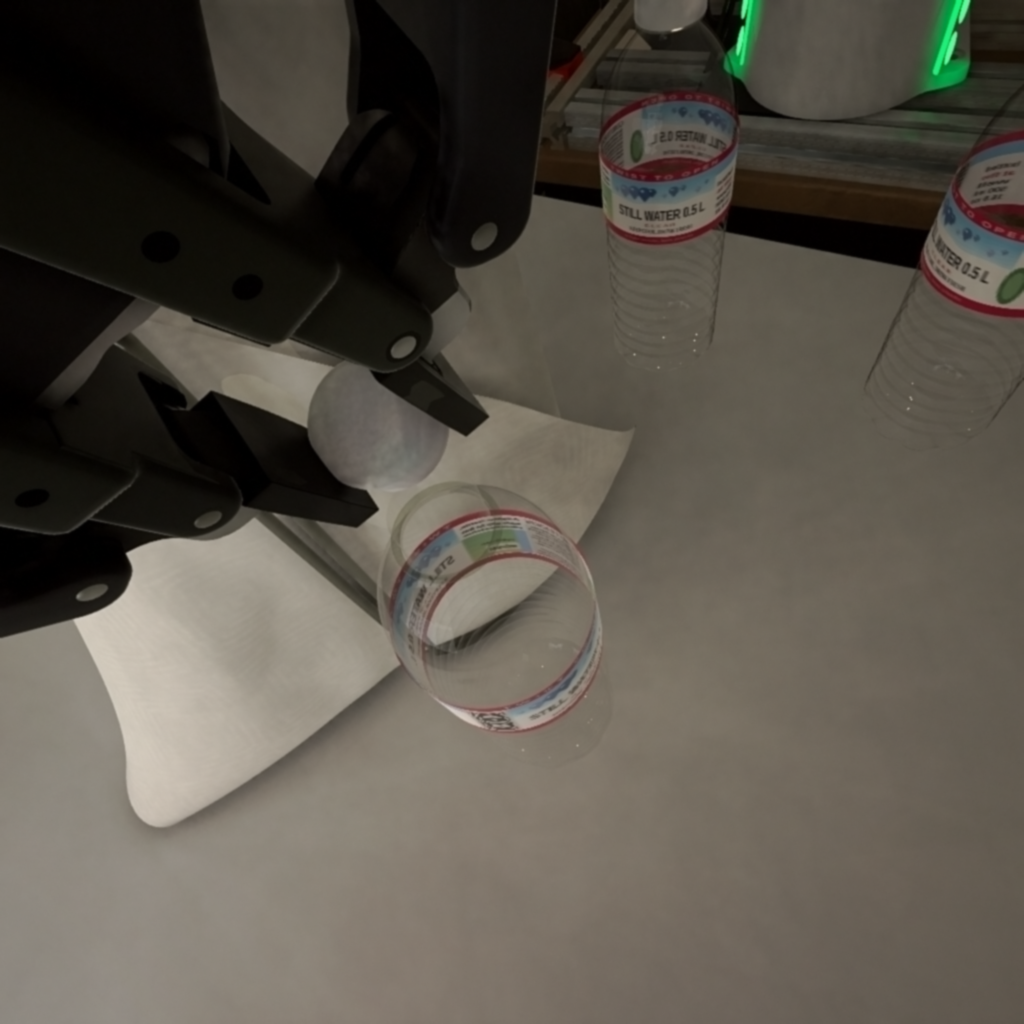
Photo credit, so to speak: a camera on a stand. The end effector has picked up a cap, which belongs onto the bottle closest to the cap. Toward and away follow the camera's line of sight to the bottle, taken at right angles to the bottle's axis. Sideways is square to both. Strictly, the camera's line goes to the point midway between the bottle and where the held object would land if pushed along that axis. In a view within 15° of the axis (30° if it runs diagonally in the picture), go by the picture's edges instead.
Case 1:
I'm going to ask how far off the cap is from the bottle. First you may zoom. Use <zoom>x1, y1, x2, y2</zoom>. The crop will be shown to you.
<zoom>250, 340, 520, 610</zoom>
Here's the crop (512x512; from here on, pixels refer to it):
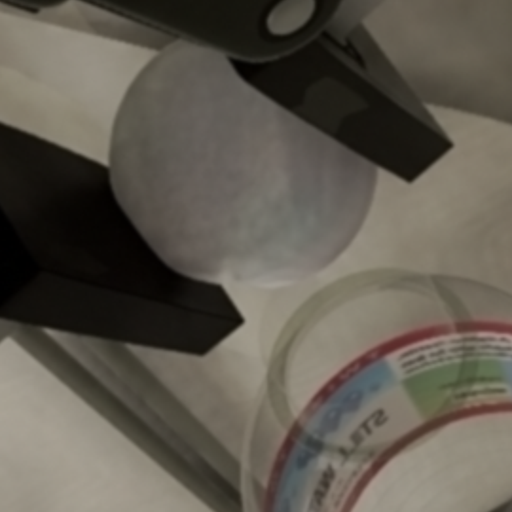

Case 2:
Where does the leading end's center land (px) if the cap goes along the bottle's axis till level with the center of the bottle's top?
(303, 233)

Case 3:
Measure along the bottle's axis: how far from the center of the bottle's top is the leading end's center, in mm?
14 mm

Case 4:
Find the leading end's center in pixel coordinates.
(264, 167)

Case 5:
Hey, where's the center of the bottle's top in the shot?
(347, 319)

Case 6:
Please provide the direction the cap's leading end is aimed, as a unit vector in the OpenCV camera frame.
[0.23, 0.00, 0.97]

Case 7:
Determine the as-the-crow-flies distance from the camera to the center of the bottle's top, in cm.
14.2 cm

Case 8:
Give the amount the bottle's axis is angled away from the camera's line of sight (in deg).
35.3

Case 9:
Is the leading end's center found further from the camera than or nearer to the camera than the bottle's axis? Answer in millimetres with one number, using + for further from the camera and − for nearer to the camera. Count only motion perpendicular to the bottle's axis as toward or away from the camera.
15

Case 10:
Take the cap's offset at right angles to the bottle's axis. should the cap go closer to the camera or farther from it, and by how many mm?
closer to the camera, 15 mm

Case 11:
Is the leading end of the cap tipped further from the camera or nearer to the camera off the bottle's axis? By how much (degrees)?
24.3° further

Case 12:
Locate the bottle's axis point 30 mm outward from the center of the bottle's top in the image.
(255, 167)

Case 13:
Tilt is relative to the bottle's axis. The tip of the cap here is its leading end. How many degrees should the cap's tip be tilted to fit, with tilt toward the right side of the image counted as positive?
-17.1°

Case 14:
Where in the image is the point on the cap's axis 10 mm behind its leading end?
(225, 154)

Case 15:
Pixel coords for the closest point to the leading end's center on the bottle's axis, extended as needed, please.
(309, 257)

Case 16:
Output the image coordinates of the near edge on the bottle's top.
(388, 388)

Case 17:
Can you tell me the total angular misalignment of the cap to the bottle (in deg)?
29.4
